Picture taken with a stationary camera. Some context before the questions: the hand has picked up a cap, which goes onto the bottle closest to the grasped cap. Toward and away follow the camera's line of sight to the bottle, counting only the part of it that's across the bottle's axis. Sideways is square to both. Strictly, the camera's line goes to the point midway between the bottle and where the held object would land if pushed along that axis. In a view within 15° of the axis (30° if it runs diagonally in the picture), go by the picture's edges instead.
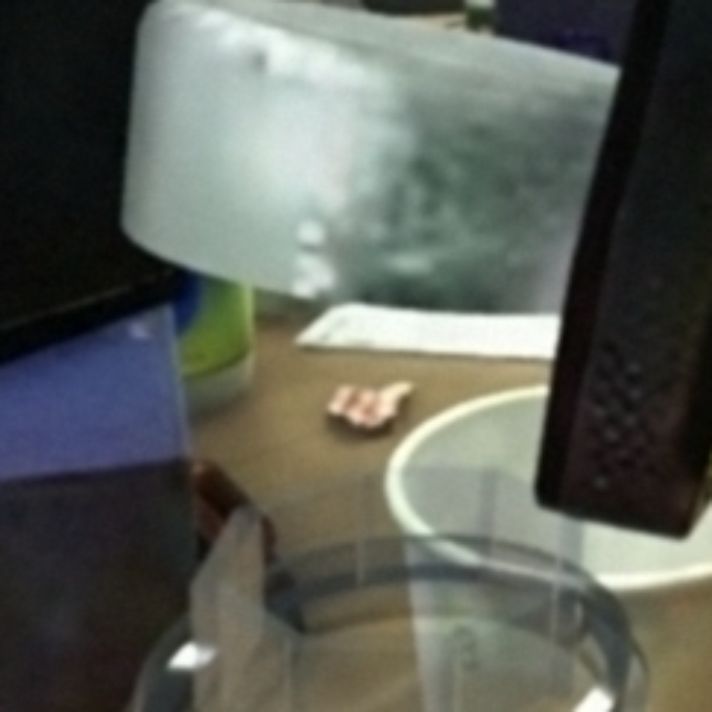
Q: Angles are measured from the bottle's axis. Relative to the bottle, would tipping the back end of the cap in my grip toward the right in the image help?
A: No
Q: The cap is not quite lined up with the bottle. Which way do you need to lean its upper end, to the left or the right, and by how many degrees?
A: To the left, 7°
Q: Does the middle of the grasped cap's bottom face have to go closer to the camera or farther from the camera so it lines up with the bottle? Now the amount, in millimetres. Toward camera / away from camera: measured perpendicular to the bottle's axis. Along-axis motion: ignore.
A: 0.0 mm
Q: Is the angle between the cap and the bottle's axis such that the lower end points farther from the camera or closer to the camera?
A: Closer
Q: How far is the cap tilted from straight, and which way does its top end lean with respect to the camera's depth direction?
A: 6 degrees, top end away from the camera
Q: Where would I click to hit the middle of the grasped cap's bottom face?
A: (404, 246)
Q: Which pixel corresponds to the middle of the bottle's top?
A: (404, 546)
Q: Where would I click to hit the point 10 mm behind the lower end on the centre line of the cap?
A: (431, 63)
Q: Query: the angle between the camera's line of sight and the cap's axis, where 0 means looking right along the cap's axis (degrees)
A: 77°
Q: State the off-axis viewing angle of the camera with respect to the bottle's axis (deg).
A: 59°
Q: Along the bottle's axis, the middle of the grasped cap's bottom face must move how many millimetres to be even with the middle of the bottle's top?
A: 18.4 mm
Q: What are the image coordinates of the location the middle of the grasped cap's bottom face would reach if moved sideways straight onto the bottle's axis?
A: (410, 246)
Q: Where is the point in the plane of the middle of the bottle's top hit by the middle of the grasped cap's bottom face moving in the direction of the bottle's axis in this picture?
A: (399, 546)
